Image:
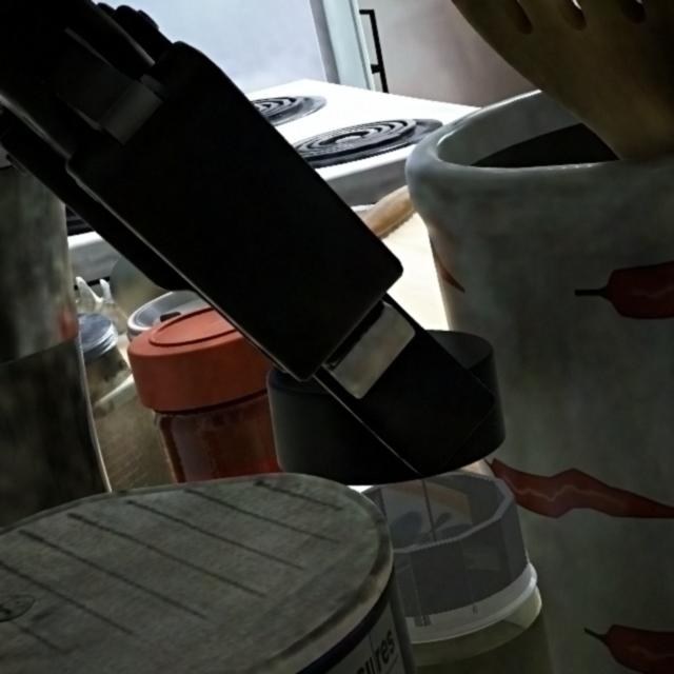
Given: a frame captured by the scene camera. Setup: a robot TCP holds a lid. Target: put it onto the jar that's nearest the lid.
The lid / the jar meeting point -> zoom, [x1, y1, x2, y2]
[160, 264, 570, 674]
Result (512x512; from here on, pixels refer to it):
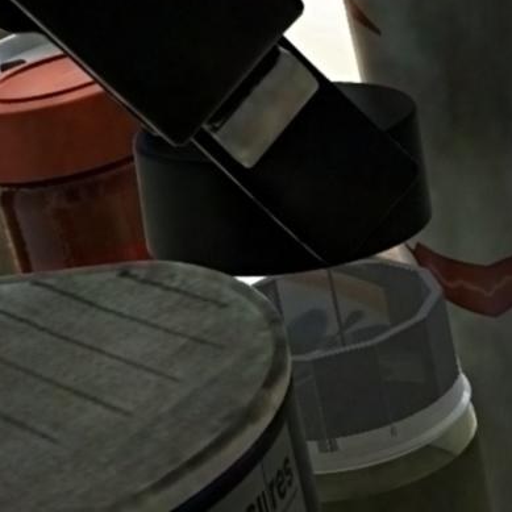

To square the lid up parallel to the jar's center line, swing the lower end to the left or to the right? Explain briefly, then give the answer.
Lower end at (289, 227)
10 mm back along its center line: (281, 173)
If it were straight, that would be at (277, 174)
The difference has a component of 3.8 px to the right
At about 5.77 px/mm, that's 3.8 / 5.77 = 0.7 mm
Its tail end leans asin(0.7 / 10) = 4° that way, so its lower end points to the left
Answer: Right

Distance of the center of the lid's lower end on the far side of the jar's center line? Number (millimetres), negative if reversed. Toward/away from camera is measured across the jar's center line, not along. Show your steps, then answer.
Lower end at (289, 227), jar at (319, 305)
Gap along the axis ≈ 16.1 mm
Pushed straight on, it lands at (307, 311)
Its miss has a component of 2.6 px nearer to the camera
Scale that way ≈ 2.2 px/mm
Offset = 2.6 / 2.2 = 1.2 mm
Answer: -1.2

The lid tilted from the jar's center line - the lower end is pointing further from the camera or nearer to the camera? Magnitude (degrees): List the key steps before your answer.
If it were straight, the lid would be seen about 70° from end-on
It's seen about 72° from end-on
Its tail end leans 72 - 70 = 2° further from the camera, so its lower end points nearer to the camera
Answer: 2 deg nearer

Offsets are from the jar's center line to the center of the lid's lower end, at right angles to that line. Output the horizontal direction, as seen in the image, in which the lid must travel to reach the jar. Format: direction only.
right

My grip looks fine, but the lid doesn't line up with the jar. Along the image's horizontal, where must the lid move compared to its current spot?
To the right of it.
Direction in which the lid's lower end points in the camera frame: [0.15, 0.96, 0.24]
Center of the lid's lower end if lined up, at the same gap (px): (301, 222)
